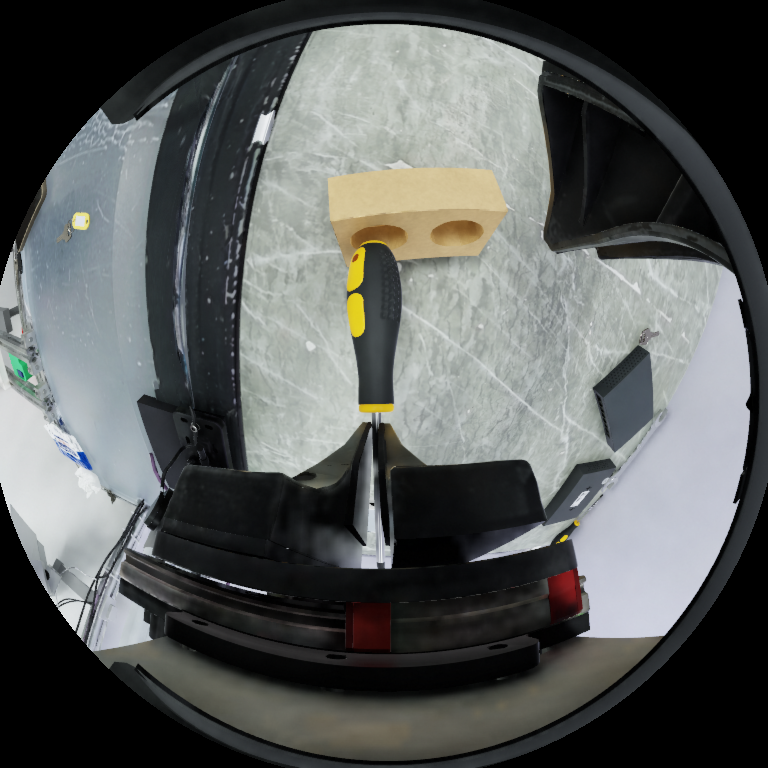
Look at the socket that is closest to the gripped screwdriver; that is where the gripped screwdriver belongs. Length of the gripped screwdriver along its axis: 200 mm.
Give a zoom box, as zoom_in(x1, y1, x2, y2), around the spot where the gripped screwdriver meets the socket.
zoom_in(240, 120, 510, 390)
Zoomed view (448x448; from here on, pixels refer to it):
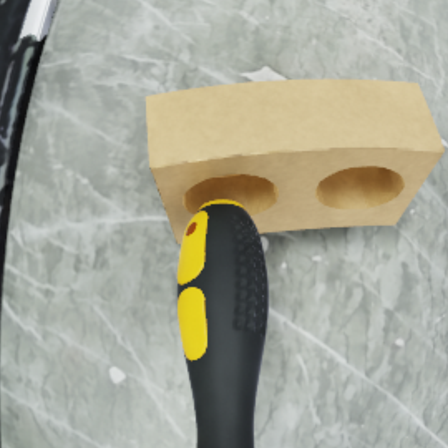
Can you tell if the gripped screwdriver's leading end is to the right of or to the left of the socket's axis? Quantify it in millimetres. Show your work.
Leading end at (221, 210), socket at (231, 198)
Gap along the axis ≈ 3.9 mm
Pushed straight in, it lands at (220, 201)
Its miss has a component of 11.0 px left
Scale that way ≈ 2.65 px/mm
Offset = 11.0 / 2.65 = 4.2 mm
So: 4.2 mm left
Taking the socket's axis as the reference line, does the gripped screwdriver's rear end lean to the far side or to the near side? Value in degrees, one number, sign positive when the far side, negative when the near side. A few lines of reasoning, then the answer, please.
If it were straight, the gripped screwdriver would be seen about 61° from end-on
It's seen about 56° from end-on
Its rear end leans 61 - 56 = 5° to the near side, so its leading end points to the far side
So: -5
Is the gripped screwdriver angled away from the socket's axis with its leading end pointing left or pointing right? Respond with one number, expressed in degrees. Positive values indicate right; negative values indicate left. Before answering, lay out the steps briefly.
Leading end at (221, 210)
50 mm back along its center line: (223, 332)
If it were straight, that would be at (238, 334)
The difference has a component of 14.4 px left
At about 2.91 px/mm, that's 14.4 / 2.91 = 4.9 mm
Its rear end leans asin(4.9 / 50) = 6° that way, so its leading end points right
So: 6
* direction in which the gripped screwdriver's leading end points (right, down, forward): [-0.02, -1.00, 0.09]
